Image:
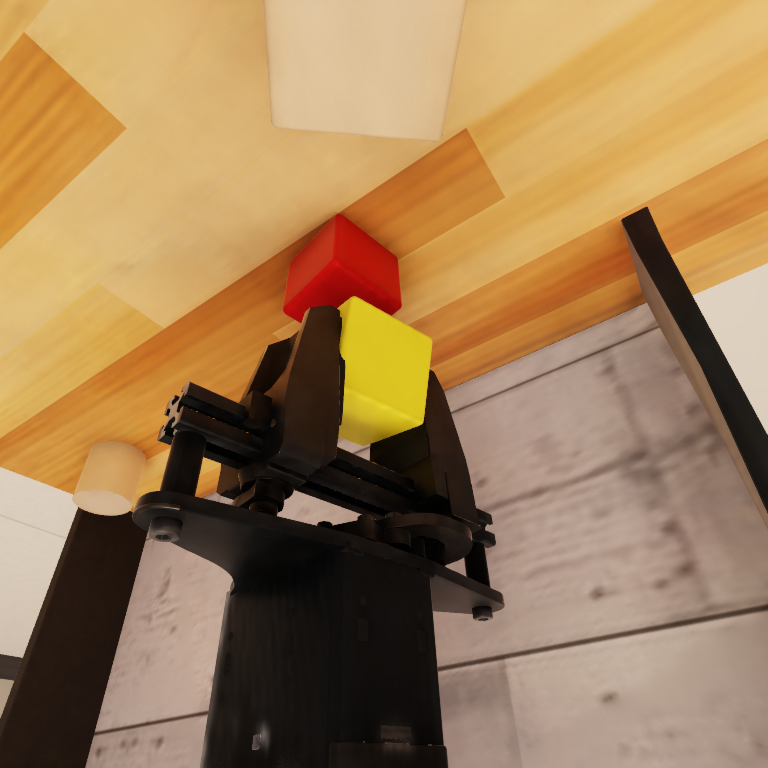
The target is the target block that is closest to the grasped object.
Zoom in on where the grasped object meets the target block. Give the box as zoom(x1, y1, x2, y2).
zoom(220, 200, 490, 470)
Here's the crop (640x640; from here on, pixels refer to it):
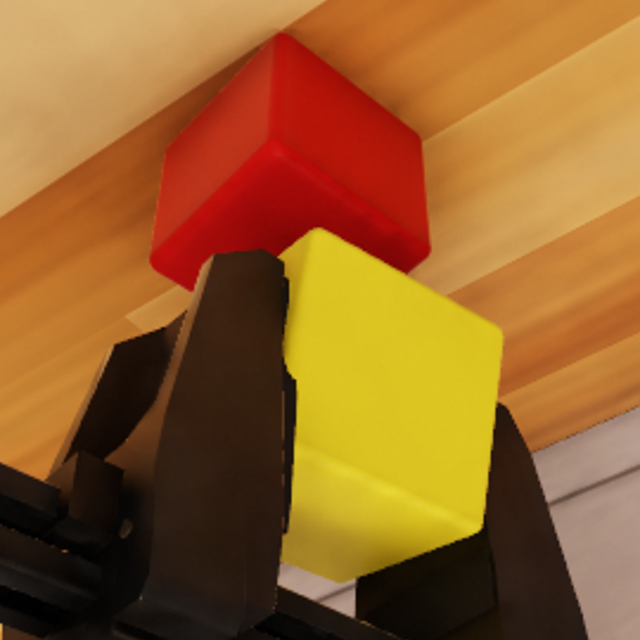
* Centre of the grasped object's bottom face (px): (348, 320)
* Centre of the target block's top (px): (290, 263)
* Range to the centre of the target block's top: 18.0 cm
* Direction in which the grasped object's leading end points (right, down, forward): [0.13, -0.88, 0.46]
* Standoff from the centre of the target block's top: 17.4 mm
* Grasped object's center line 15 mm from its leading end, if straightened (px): (350, 406)
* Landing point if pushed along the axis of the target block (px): (346, 232)

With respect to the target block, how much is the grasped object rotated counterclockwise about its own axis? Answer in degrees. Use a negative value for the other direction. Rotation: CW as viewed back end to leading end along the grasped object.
+6

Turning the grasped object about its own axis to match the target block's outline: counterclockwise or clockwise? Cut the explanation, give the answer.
Clockwise

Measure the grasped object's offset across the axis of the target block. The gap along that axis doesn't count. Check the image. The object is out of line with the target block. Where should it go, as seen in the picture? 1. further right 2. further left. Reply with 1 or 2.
2

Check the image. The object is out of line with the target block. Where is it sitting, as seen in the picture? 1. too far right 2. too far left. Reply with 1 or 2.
1

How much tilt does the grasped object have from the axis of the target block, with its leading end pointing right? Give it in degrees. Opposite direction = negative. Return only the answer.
+9

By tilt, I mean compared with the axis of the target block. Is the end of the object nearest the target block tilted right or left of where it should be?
right

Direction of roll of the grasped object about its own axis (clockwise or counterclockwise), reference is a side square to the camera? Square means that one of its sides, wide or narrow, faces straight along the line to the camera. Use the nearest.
Clockwise

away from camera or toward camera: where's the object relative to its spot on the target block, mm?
toward camera, 5.9 mm

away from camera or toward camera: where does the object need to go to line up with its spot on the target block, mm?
away from camera, 5.9 mm

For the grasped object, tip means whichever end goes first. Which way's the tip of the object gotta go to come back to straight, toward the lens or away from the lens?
Away

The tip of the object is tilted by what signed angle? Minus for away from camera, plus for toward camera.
+13°

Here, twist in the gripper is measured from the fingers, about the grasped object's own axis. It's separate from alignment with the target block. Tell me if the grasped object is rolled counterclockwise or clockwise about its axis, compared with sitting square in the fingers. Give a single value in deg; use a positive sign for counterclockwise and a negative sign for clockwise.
+6
